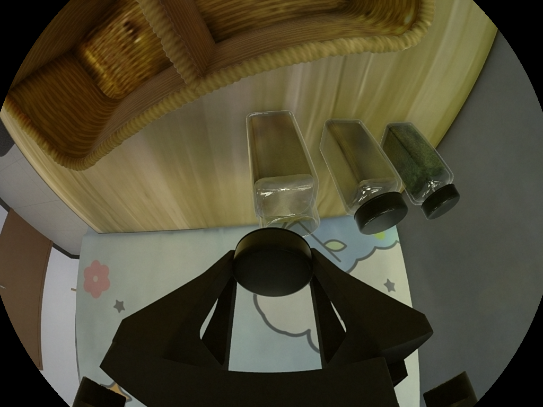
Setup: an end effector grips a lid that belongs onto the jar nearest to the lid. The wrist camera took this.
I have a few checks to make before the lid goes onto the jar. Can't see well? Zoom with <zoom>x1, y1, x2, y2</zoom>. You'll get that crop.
<zoom>200, 160, 380, 340</zoom>
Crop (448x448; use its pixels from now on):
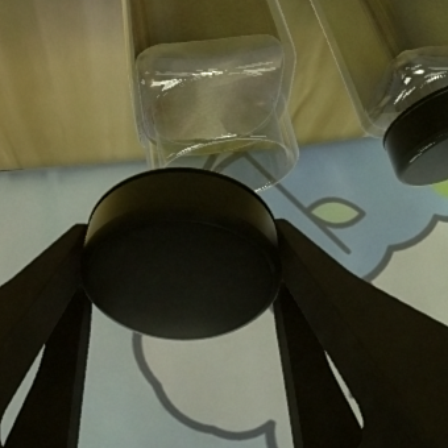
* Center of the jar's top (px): [226, 174]
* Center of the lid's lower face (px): [182, 243]
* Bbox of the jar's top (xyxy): [149, 134, 300, 205]
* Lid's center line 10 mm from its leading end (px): [180, 275]
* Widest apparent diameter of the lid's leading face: 191 px
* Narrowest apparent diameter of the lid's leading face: 136 px
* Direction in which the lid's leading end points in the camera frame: [0.04, -0.48, 0.87]
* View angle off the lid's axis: 44.7 degrees
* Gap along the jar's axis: 16 mm
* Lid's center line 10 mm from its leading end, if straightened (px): [188, 285]
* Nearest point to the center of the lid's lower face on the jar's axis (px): [238, 236]
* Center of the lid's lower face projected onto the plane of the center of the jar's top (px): [173, 180]
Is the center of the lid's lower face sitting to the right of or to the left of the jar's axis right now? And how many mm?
Left, 13 mm
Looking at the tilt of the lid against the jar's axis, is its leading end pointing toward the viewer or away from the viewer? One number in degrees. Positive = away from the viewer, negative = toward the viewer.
28.6
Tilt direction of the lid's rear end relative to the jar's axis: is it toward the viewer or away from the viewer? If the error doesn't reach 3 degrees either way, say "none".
Toward
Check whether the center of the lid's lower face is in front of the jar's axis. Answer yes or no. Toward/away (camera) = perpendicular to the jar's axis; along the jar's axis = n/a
Yes
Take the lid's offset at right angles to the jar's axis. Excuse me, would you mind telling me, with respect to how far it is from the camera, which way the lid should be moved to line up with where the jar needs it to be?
Farther from the camera
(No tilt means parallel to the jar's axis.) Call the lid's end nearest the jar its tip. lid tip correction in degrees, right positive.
-6.2
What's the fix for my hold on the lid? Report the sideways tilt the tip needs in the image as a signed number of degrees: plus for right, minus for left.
-6.2°
